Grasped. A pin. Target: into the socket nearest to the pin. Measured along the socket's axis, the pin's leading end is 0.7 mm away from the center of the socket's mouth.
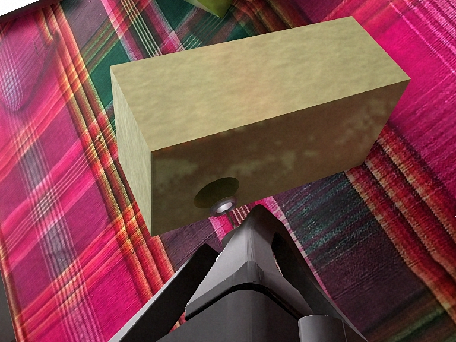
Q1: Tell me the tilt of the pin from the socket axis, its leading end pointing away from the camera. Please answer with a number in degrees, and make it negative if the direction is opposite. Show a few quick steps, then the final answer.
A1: Leading end at [221, 203]
10 mm back along its center line: [233, 224]
If it were straight, that would be at [232, 223]
The difference has a component of 1.2 px away from the camera
At about 1.04 px/mm, that's 1.2 / 1.04 = 1.2 mm
Its rear end leans asin(1.2 / 10) = 7° that way, so its leading end points towards the camera
So: -7
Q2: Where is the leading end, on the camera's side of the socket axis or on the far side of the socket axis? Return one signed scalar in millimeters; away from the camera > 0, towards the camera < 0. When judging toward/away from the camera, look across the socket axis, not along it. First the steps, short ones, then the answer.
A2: Leading end at [221, 203], socket at [216, 193]
Gap along the axis ≈ 0.7 mm
Pushed straight in, it lands at [221, 201]
Its miss has a component of 9.5 px away from the camera
Scale that way ≈ 1.17 px/mm
Offset = 9.5 / 1.17 = 8.1 mm
So: 8.1
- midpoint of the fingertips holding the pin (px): [241, 235]
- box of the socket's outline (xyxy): [193, 177, 239, 208]
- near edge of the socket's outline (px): [211, 182]
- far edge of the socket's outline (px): [222, 203]
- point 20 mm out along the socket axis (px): [239, 236]
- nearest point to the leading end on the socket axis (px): [217, 194]
